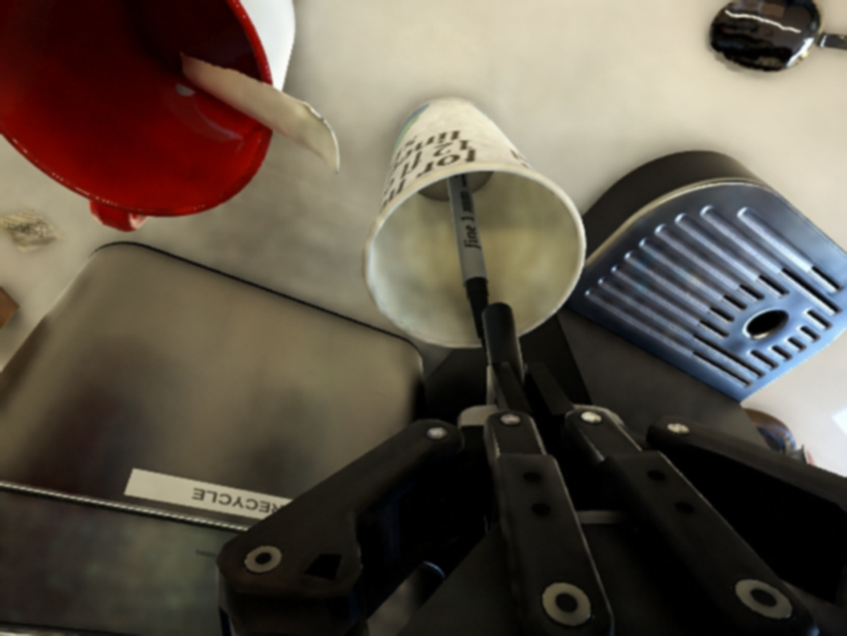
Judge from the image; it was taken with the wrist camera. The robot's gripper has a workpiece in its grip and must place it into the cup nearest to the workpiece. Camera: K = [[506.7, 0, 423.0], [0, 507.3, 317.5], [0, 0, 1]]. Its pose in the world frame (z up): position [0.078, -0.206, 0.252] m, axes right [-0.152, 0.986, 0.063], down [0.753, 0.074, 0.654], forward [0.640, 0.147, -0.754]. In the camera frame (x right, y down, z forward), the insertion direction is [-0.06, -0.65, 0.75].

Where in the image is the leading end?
(497, 313)

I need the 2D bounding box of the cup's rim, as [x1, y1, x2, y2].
[370, 171, 578, 344]

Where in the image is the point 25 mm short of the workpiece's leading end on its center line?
(505, 360)

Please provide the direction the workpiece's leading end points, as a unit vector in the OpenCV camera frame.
[-0.01, -0.67, 0.74]

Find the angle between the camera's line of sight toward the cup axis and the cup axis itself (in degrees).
37 degrees

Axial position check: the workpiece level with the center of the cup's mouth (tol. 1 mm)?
No

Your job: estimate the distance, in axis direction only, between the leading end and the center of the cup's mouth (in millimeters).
14.8 mm

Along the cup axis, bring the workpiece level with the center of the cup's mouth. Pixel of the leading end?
(491, 290)

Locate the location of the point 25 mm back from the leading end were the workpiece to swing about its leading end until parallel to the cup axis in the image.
(509, 359)

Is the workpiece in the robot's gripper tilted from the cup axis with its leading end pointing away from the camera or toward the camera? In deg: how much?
0 degrees

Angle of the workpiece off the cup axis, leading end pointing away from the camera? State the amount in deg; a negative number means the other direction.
0

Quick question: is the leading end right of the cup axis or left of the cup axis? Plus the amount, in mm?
Right, 4.5 mm

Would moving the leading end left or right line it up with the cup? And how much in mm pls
Left, 4.5 mm

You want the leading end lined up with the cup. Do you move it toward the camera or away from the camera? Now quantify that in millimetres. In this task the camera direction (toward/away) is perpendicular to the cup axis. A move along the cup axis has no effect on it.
Toward, 12.4 mm

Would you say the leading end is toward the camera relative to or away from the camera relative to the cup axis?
Away

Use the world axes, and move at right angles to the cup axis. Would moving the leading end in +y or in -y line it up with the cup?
-y

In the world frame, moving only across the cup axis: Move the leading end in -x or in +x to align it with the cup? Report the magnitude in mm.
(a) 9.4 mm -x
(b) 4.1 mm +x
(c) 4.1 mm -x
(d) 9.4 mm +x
a

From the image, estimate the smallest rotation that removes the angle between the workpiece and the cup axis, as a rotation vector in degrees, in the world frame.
[-3, -2, 0]

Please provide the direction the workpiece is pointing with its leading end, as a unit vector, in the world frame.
[-0.03, 0.05, -1.00]

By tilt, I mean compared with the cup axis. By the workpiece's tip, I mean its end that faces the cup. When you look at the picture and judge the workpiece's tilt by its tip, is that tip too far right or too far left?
The tip is too far right.

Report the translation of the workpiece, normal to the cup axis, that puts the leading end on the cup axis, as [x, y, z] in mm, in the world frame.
[-9.4, -9.3, 0.0]
